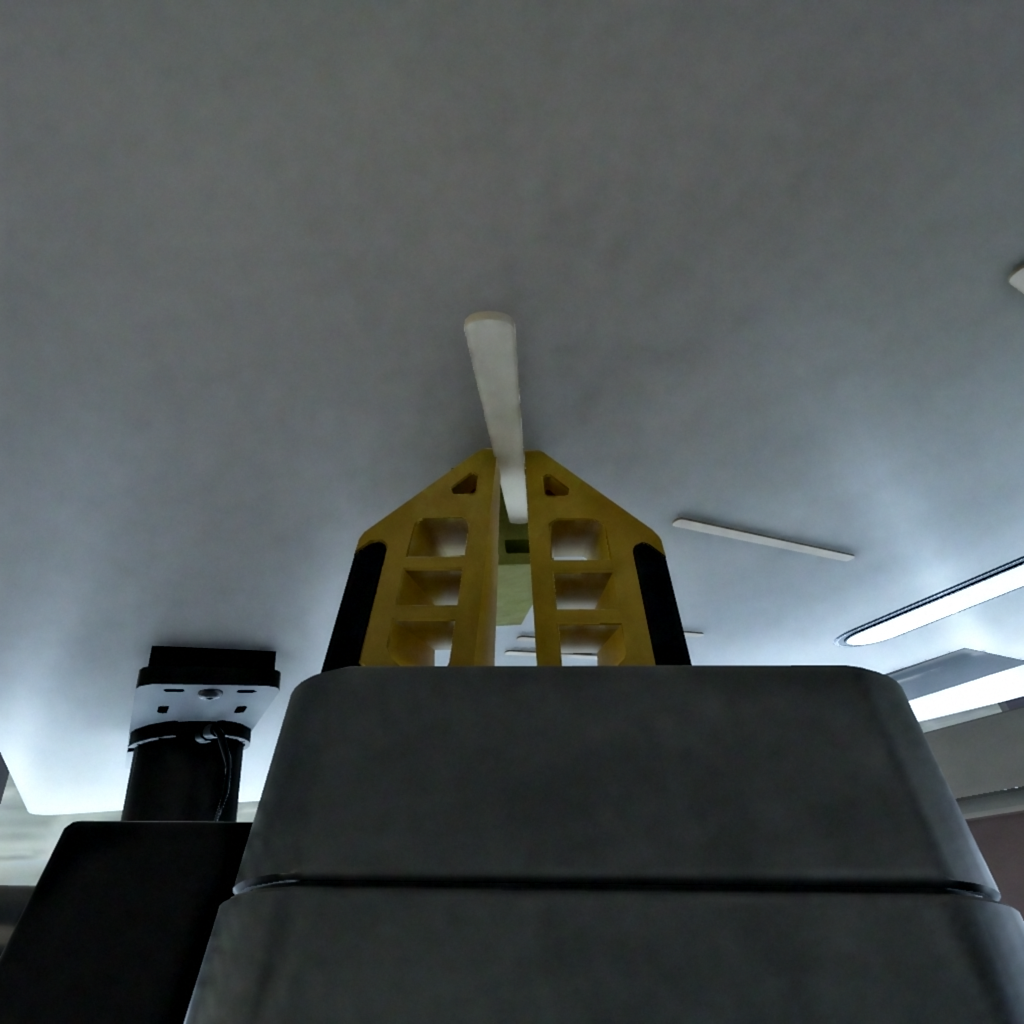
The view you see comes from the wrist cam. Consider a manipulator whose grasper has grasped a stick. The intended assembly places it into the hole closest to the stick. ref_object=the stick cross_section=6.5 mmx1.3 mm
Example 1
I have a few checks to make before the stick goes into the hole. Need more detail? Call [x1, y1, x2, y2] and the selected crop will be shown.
[460, 440, 600, 580]
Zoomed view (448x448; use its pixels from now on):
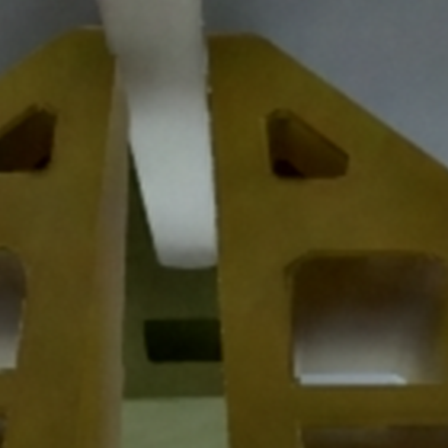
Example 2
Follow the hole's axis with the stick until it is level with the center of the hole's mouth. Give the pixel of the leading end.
(183, 275)
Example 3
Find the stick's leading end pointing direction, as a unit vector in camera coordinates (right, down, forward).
[0.04, 0.20, 0.98]
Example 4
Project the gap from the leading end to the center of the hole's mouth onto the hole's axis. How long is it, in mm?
3 mm
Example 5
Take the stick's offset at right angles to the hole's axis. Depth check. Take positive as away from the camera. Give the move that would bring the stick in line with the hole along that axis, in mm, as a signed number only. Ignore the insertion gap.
-7
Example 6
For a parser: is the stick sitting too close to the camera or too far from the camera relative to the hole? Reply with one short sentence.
It is too far from the camera.
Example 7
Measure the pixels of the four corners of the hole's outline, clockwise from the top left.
(141, 319), (235, 317), (243, 361), (147, 363)
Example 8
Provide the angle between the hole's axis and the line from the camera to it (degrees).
33°
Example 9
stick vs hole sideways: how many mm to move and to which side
4 mm, right
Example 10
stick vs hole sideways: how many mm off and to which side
4 mm, left
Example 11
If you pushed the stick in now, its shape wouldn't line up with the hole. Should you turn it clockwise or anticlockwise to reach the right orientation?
Turn it anticlockwise.
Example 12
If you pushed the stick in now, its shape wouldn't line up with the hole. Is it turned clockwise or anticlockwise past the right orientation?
It's turned clockwise past it.
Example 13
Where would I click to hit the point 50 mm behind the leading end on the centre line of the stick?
(172, 155)
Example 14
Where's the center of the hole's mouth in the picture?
(192, 340)
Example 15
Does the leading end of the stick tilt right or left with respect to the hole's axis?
right
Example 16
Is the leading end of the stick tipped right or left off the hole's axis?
right
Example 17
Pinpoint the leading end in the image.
(189, 262)
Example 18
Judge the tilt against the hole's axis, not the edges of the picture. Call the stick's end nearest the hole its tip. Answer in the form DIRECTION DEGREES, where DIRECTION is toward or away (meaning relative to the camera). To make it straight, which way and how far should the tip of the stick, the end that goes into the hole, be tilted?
toward 26
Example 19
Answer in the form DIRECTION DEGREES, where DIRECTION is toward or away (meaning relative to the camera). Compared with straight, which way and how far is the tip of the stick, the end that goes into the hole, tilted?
away 26
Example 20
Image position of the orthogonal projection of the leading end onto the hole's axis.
(197, 327)
